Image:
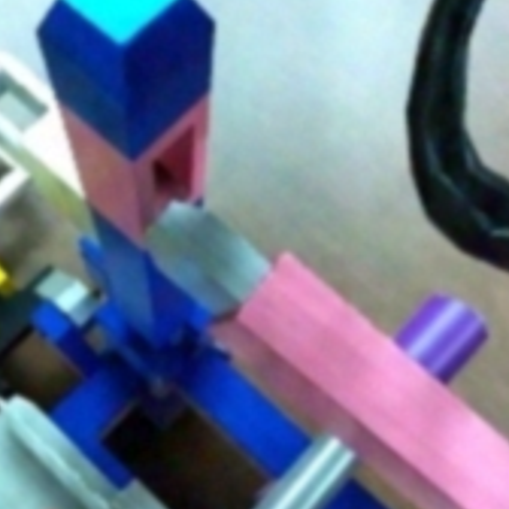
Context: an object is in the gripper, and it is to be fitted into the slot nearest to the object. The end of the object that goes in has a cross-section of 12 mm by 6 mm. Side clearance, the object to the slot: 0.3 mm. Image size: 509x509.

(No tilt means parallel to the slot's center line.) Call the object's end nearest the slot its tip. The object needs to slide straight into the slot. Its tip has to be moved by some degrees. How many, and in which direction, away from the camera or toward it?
18 degrees, away from the camera.
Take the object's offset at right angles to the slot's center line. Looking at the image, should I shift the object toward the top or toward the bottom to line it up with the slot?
Shift it toward the top of the image.
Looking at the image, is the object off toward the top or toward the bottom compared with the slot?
It's off toward the bottom of the image.
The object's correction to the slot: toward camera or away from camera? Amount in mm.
Away from camera, 2.0 mm.
